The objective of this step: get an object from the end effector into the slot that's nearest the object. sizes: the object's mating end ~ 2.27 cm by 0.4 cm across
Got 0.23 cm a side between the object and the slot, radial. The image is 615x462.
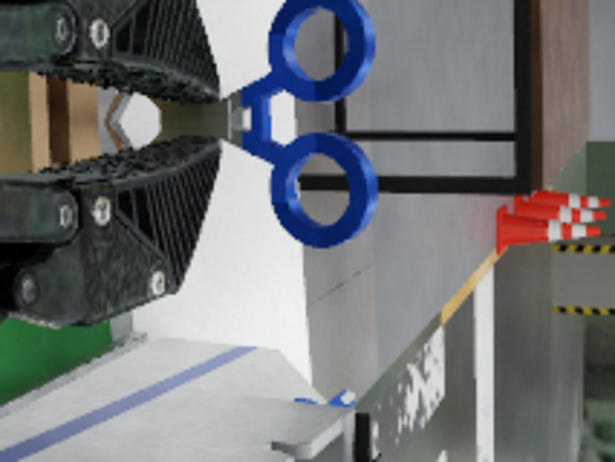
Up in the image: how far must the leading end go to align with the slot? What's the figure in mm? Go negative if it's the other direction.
+3
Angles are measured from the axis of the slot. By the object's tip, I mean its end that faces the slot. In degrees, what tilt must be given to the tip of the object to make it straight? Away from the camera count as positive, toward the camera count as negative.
-6°
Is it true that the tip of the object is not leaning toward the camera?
Yes
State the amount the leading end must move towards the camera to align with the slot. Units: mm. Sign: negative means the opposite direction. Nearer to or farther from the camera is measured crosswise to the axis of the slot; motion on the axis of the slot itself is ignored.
+19
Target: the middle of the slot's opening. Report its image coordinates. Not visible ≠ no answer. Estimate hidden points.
[58, 113]
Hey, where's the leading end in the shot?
[108, 121]
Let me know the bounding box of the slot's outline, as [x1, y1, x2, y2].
[45, 60, 71, 167]
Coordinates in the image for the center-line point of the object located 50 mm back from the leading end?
[254, 118]
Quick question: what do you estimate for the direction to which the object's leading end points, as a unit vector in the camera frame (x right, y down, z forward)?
[-0.94, 0.01, 0.33]
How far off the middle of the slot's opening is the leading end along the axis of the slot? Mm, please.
3 mm
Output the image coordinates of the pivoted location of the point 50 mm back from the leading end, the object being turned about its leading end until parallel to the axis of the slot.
[265, 118]
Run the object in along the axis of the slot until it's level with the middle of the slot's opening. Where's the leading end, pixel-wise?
[101, 122]
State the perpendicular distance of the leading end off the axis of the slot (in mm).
19 mm
